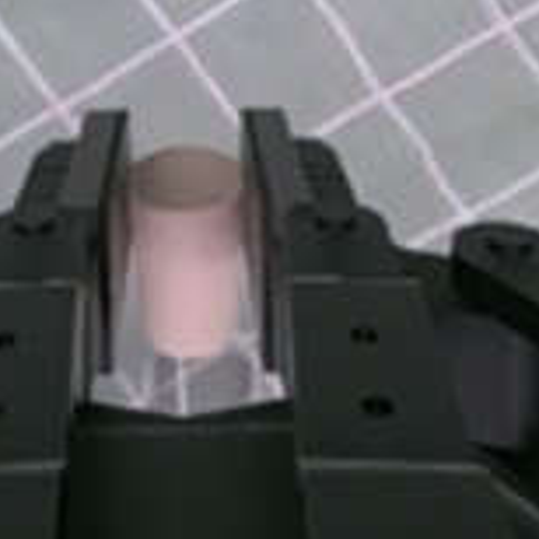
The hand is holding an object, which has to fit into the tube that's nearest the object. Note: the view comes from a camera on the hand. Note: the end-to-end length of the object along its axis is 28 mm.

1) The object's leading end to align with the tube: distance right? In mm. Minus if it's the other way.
2
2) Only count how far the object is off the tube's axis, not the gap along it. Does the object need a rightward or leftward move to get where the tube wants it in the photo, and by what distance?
Rightward, 2 mm
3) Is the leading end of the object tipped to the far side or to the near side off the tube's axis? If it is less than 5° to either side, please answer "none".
none
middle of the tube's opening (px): (201, 374)
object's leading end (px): (189, 325)
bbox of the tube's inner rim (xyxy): [150, 336, 252, 417]
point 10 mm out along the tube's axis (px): (200, 325)
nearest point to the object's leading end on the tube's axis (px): (200, 324)
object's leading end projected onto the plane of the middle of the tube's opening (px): (190, 376)
